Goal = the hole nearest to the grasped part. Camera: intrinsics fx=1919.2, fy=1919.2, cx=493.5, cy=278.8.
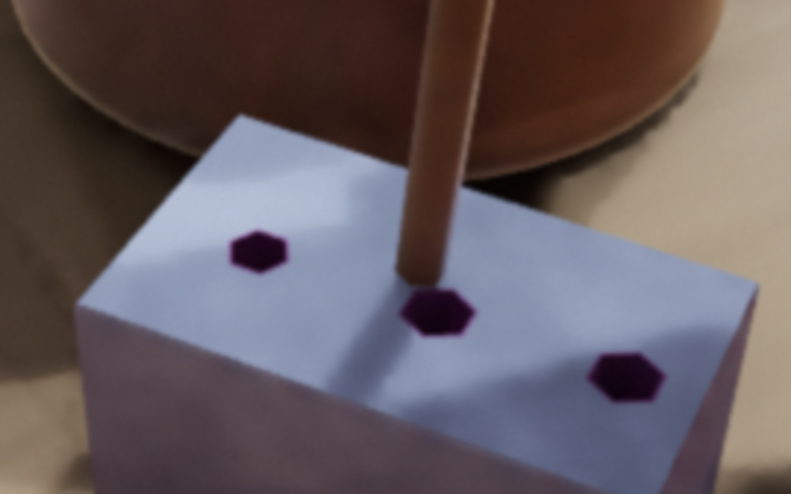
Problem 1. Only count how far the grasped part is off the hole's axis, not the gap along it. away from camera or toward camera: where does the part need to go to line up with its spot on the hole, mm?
toward camera, 4 mm
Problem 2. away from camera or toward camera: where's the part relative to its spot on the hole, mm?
away from camera, 4 mm
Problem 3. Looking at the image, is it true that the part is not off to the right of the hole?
Yes
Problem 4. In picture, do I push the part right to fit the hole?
Yes
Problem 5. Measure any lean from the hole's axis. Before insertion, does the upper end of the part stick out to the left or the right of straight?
right
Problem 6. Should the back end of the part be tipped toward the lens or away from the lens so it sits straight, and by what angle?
Toward the lens, 3°
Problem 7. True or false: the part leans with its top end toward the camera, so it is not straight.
False
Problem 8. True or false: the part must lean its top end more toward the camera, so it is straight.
True
